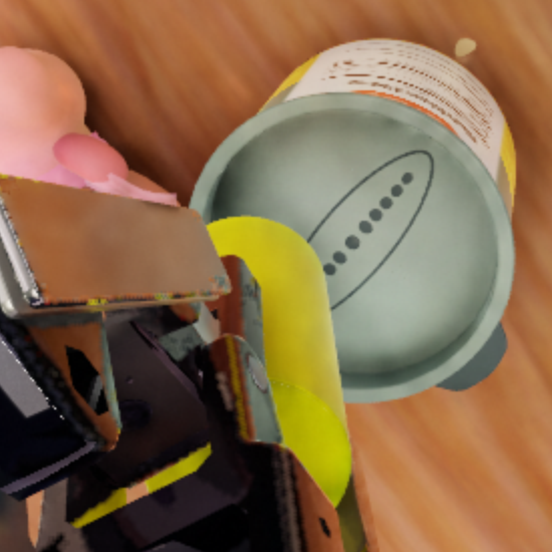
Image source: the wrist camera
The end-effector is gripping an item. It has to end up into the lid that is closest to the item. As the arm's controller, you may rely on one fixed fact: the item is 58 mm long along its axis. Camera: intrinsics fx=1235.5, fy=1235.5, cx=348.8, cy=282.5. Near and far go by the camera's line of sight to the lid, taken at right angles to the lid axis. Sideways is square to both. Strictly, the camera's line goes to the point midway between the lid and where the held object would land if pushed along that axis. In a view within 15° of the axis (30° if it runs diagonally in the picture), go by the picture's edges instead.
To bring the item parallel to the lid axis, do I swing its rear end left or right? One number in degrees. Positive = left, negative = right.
13
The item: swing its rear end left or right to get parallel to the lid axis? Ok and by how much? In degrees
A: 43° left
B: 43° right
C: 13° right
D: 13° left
D
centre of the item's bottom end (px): [246, 289]
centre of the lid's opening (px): [346, 257]
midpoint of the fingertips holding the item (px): [244, 381]
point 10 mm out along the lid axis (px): [338, 276]
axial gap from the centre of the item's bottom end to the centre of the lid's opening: 2.08 cm
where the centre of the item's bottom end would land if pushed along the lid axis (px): [270, 248]
